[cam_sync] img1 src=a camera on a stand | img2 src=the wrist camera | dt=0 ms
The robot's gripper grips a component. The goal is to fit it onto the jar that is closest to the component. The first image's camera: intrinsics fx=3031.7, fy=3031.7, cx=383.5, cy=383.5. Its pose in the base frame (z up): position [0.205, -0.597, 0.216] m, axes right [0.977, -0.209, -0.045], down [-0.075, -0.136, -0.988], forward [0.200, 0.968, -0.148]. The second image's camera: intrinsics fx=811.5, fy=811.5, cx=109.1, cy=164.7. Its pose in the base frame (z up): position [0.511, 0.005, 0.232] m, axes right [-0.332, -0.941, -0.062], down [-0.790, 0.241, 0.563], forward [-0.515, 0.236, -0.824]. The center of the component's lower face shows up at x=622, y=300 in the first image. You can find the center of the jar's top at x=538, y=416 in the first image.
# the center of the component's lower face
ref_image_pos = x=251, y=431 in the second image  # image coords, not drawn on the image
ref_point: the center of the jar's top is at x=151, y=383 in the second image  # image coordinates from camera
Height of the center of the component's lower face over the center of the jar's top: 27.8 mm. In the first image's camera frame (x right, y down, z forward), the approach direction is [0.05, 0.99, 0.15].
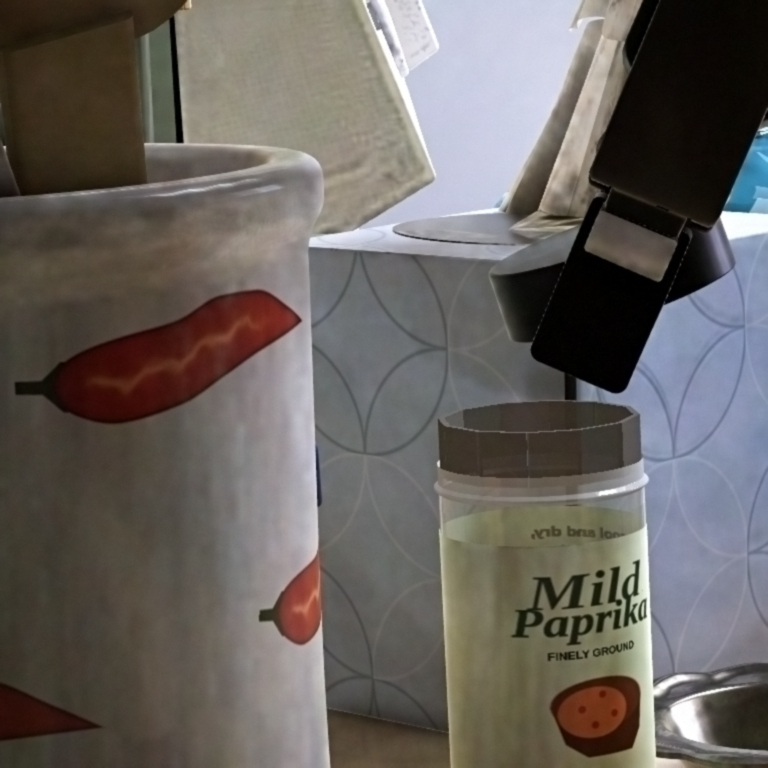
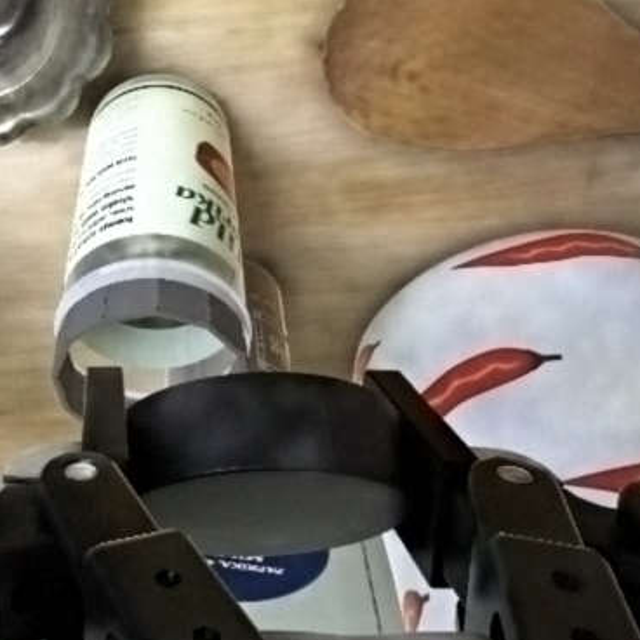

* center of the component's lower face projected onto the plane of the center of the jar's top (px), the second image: x=240, y=321
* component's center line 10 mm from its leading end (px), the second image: x=257, y=487
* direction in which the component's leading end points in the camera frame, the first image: [0.33, 0.93, 0.16]
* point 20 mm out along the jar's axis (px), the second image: x=149, y=459
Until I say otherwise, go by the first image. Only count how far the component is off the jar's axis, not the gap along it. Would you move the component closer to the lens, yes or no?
No
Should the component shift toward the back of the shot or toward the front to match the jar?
Toward the back
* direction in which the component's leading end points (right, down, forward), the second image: [0.00, -0.78, 0.63]
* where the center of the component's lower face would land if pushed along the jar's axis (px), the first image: x=626, y=427
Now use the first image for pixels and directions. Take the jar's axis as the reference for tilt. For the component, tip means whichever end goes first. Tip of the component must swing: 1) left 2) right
1
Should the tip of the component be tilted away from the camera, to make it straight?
No
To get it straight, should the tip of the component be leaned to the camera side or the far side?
Lean it 2° to the camera side.
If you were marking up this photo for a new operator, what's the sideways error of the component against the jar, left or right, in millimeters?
Right, 19 mm
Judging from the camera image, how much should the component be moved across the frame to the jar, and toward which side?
19 mm toward the left
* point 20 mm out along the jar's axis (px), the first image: x=535, y=327
